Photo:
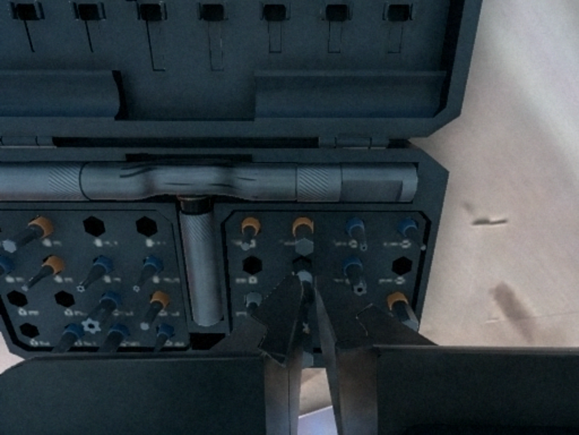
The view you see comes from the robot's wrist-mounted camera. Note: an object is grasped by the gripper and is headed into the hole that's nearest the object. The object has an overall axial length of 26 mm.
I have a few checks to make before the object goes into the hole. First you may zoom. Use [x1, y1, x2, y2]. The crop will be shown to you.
[260, 230, 380, 350]
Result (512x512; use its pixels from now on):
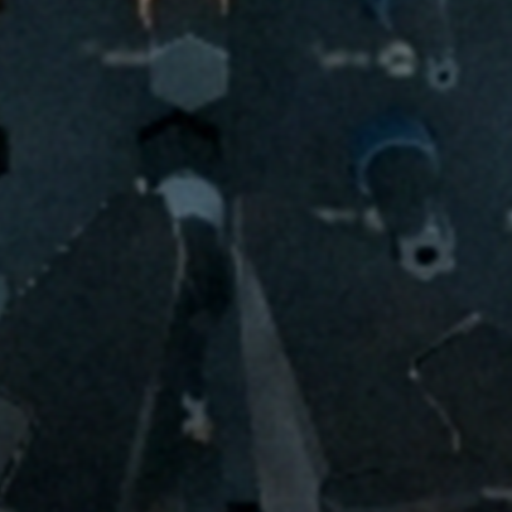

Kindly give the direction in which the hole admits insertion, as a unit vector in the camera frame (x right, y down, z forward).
[0.00, -0.39, 0.92]

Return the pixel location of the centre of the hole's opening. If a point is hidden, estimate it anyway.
(179, 151)

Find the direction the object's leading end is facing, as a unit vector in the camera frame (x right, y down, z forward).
[-0.03, -0.27, 0.96]

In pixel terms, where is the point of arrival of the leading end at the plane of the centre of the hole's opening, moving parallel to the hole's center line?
(175, 157)

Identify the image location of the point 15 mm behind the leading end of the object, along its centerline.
(189, 246)

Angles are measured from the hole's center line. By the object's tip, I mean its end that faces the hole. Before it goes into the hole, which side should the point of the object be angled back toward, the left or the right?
It should be angled back toward the right.

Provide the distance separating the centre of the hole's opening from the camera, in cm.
12.0 cm

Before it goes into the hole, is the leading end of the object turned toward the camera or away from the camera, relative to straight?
away

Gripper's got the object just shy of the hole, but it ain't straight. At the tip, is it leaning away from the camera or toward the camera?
Away

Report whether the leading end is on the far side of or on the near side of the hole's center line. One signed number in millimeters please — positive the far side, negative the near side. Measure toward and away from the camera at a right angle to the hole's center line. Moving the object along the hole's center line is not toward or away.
+0.5

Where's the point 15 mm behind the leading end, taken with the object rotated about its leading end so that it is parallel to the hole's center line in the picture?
(181, 268)

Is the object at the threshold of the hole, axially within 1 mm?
yes

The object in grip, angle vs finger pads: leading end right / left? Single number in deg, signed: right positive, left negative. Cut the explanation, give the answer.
-1.2

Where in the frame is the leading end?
(175, 161)

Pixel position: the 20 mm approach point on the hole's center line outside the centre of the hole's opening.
(188, 298)
